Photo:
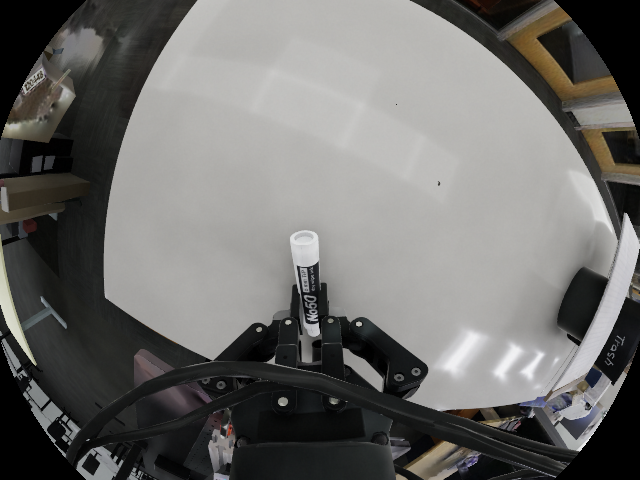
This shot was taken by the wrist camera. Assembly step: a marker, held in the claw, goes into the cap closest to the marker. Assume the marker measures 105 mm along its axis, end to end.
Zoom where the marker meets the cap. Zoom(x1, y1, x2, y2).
zoom(270, 260, 370, 360)
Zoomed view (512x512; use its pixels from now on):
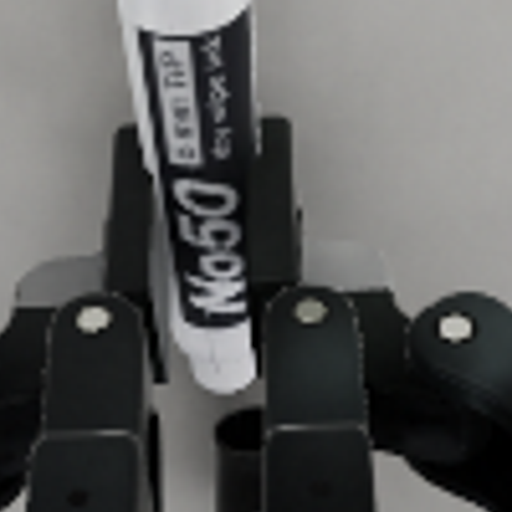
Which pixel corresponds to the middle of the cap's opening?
(254, 429)
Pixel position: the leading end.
(225, 365)
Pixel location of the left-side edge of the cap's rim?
(219, 432)
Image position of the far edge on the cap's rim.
(252, 408)
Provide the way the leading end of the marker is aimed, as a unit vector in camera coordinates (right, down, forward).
[0.05, 0.84, 0.54]
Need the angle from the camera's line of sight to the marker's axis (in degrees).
34.7
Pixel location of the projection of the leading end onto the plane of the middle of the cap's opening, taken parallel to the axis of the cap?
(231, 422)
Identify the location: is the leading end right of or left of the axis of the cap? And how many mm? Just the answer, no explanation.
4.2 mm left
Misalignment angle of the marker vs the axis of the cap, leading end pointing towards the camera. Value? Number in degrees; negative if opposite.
-19.4
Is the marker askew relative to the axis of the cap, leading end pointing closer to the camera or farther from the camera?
Farther
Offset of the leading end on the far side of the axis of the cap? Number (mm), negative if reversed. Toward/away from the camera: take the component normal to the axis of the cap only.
2.9
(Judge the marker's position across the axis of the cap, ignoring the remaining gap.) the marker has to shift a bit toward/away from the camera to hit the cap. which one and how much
toward, 2.9 mm
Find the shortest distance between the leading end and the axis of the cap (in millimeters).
5.1
